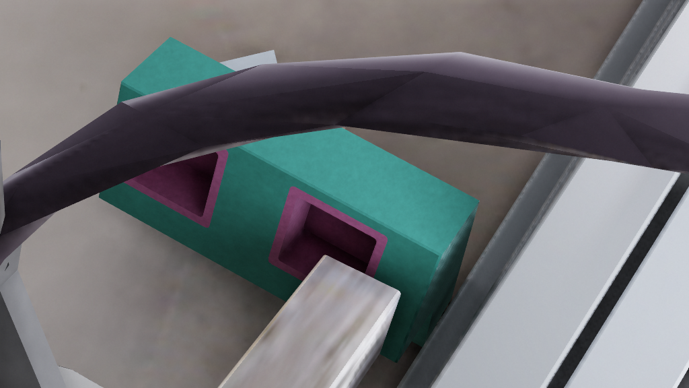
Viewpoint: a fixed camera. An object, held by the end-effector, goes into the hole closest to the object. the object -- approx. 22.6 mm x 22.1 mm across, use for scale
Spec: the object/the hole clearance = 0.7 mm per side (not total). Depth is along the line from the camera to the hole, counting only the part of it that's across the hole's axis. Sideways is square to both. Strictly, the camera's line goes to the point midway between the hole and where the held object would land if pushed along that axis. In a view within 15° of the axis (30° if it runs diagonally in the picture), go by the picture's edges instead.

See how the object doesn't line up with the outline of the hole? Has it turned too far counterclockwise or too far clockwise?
counterclockwise

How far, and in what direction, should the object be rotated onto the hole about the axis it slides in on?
3 degrees clockwise

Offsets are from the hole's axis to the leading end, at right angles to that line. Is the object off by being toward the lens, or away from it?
Away from the lens, 0.8 mm.

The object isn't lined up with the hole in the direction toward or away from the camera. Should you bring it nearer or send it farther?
Nearer

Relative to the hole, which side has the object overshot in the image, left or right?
Right

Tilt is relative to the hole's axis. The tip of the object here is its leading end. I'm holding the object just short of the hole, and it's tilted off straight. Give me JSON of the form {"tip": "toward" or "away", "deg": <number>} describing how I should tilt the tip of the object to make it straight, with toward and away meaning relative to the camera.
{"tip": "toward", "deg": 5}

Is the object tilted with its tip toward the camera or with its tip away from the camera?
It's tilted 5° with its tip away from the camera.

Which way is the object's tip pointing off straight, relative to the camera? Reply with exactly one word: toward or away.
away
